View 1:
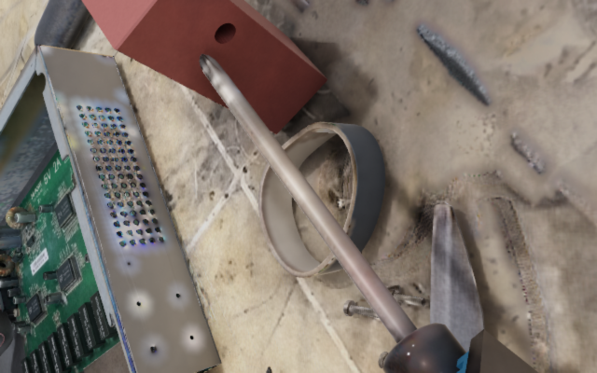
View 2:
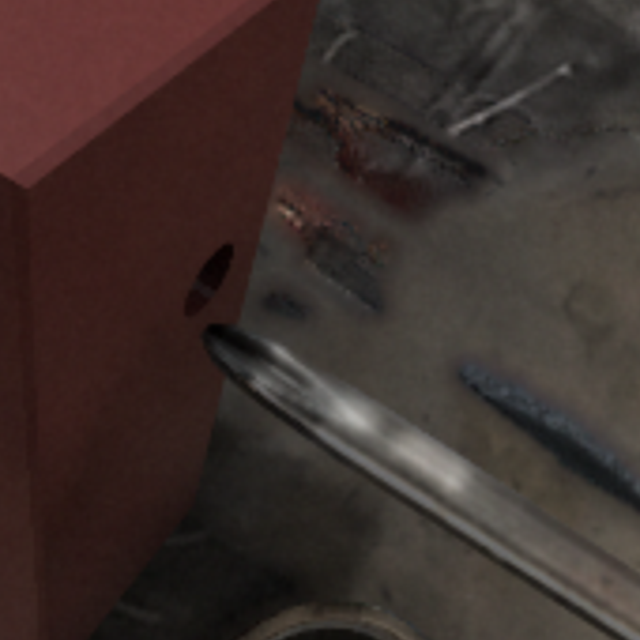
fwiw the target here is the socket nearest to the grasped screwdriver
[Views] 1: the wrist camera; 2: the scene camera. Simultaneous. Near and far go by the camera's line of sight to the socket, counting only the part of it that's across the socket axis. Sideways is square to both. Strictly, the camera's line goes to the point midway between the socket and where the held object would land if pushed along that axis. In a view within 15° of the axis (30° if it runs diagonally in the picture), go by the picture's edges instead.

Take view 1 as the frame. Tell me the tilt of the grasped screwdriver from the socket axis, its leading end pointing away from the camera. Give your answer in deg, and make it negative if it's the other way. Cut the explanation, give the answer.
-1
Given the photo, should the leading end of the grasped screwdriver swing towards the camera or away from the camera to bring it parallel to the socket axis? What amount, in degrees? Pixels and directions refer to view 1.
away, 1 deg
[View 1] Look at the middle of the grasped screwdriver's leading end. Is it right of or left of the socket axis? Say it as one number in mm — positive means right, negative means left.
-9.4
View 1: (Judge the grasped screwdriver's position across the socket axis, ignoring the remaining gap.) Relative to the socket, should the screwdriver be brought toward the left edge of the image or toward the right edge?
It should be brought toward the right edge.
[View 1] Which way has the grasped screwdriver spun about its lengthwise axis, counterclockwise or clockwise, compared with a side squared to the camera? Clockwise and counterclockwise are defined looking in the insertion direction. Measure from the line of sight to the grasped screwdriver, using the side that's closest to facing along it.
counterclockwise
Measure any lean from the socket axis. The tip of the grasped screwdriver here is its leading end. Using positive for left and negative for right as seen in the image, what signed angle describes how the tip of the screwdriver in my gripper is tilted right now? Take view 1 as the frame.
-2°
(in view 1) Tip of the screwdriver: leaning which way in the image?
Right
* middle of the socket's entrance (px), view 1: (225, 33)
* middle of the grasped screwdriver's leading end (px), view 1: (201, 55)
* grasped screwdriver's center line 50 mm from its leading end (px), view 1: (289, 176)
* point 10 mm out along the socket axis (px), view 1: (241, 52)
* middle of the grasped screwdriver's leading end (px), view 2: (202, 331)
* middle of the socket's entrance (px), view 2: (209, 280)
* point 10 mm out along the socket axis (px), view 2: (313, 345)
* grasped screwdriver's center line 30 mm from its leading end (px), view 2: (548, 556)
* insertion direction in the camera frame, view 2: [-0.85, -0.53, -0.06]
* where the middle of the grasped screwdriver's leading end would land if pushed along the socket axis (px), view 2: (152, 300)
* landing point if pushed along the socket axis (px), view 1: (195, 46)
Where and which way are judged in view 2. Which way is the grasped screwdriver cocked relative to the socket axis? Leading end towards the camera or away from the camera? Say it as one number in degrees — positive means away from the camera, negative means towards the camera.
1
